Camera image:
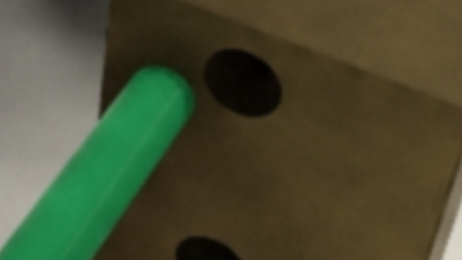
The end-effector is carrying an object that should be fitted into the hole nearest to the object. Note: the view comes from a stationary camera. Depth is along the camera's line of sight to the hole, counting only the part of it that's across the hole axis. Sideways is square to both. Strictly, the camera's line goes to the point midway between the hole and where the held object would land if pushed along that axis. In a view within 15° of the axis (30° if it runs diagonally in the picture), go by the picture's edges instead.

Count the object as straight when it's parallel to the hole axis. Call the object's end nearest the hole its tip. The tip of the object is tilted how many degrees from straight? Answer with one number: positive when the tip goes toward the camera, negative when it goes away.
-5.8°
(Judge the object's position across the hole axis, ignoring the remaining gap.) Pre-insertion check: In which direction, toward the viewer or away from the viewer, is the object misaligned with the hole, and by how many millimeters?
Away from the viewer, 5.9 mm
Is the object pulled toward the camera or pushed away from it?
pushed
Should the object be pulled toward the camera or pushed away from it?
pulled
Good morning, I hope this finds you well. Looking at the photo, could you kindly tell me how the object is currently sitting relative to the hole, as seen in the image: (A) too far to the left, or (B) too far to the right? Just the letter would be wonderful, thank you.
A
